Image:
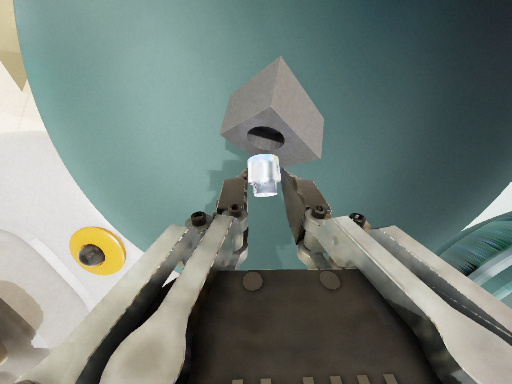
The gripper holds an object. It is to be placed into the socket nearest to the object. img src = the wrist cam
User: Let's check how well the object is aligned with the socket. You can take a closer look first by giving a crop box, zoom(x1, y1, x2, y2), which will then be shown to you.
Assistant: zoom(210, 110, 320, 220)
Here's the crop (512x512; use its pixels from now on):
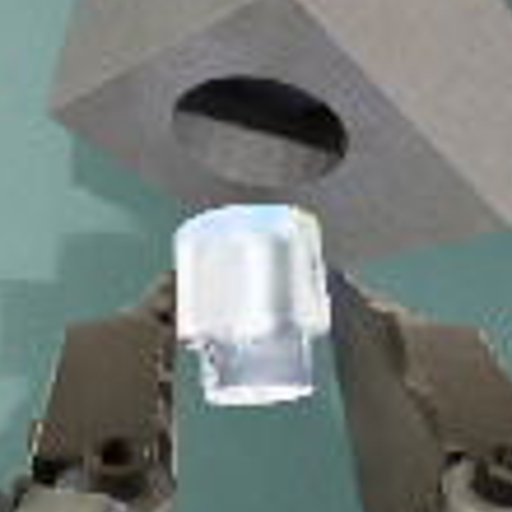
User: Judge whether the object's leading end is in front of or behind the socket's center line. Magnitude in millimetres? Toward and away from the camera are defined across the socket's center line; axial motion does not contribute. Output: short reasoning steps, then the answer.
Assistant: Leading end at [245, 227], socket at [258, 136]
Gap along the axis ≈ 14.2 mm
Pushed straight in, it lands at [260, 149]
Its miss has a component of 11.5 px away from the viewer
Scale that way ≈ 3.74 px/mm
Offset = 11.5 / 3.74 = 3.1 mm
Answer: Behind, 3.1 mm
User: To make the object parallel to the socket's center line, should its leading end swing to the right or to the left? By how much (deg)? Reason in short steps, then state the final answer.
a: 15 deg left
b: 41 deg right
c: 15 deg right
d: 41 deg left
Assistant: Leading end at [245, 227]
20 mm back along its center line: [255, 354]
If it were straight, that would be at [222, 347]
The difference has a component of 34.4 px to the right
At about 6.77 px/mm, that's 34.4 / 6.77 = 5.1 mm
Its rear end leans asin(5.1 / 20) = 15° that way, so its leading end points to the left
Answer: c
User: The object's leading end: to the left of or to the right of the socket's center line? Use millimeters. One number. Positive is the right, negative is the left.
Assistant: +0.7
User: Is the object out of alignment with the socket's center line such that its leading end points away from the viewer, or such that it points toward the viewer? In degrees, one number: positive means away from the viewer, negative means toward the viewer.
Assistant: -6
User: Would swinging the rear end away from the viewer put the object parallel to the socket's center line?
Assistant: No
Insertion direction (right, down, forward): [0.18, -0.94, 0.30]
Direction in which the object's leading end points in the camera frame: [-0.07, -0.98, 0.19]
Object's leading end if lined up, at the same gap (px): [242, 216]
